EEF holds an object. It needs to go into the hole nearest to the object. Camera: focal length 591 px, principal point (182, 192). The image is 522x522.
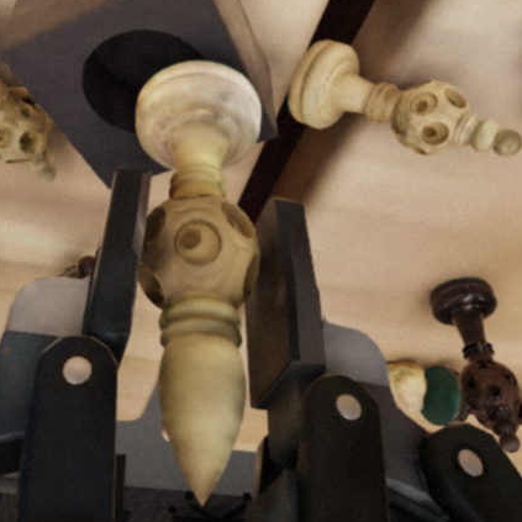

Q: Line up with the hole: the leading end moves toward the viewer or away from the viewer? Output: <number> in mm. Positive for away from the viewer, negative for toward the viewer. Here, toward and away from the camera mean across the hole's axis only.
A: -1.5

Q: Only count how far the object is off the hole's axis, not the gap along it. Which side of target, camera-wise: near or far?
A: Far.

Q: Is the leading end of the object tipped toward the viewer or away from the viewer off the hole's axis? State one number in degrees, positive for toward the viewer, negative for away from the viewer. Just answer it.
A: 0

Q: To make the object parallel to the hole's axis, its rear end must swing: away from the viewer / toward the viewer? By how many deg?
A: 0 degrees

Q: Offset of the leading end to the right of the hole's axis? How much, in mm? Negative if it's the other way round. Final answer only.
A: 13.0

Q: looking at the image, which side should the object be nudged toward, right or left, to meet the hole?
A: left
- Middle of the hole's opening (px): (147, 87)
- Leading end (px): (198, 109)
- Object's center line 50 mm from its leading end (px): (196, 278)
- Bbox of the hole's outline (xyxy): [82, 29, 213, 135]
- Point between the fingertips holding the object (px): (200, 213)
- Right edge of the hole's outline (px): (213, 90)
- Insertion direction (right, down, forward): [0.02, -0.74, 0.67]
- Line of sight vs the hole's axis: 38 degrees
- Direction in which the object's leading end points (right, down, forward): [0.02, -0.75, 0.66]
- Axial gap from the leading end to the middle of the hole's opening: 5.7 mm
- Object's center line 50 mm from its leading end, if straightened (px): (196, 277)
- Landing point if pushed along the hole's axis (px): (198, 94)
